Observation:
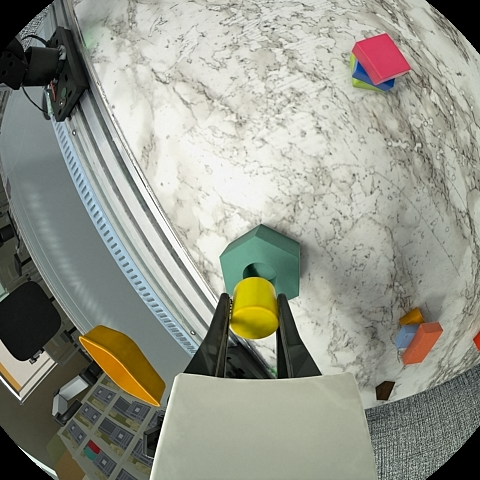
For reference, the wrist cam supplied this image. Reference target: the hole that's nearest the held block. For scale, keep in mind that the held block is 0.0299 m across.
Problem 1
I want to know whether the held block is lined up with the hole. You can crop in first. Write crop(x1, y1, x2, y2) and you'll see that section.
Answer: crop(190, 210, 330, 350)
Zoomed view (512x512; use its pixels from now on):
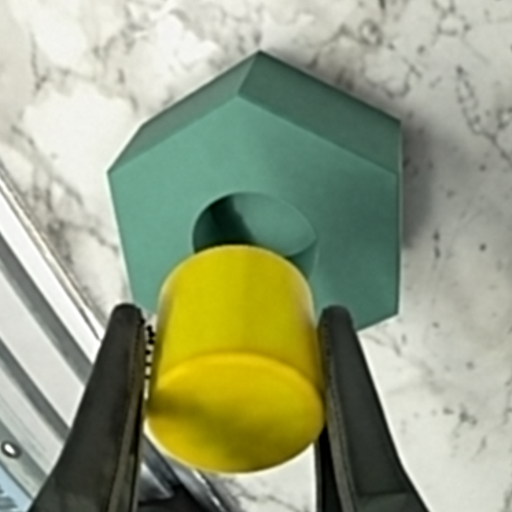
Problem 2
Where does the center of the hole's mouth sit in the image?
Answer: (254, 247)
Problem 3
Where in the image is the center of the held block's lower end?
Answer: (235, 305)
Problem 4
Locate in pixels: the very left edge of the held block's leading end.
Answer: (160, 290)
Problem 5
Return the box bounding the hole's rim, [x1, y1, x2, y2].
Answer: [192, 191, 318, 298]
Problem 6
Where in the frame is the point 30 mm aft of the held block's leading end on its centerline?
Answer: (235, 417)
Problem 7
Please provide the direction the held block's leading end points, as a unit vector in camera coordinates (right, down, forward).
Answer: [0.05, -0.41, 0.91]
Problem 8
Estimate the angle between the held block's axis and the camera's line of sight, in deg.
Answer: 39°
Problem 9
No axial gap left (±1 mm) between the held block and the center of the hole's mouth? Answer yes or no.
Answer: no
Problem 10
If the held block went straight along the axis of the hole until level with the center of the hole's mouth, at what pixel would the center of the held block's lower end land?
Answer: (267, 208)
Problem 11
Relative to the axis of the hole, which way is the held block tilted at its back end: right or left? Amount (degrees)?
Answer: right, 12°
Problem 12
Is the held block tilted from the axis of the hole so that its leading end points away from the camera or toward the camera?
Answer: away
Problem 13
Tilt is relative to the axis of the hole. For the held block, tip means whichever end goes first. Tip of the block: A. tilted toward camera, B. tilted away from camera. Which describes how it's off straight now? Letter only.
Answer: B
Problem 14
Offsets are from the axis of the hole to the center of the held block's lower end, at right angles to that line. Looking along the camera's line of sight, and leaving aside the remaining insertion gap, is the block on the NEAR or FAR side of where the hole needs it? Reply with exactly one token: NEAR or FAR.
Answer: NEAR
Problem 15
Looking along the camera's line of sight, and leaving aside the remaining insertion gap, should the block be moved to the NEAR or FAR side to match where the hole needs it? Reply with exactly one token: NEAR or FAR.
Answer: FAR
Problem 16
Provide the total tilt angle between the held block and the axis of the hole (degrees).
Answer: 12°
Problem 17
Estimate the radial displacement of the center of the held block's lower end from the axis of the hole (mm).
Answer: 12 mm
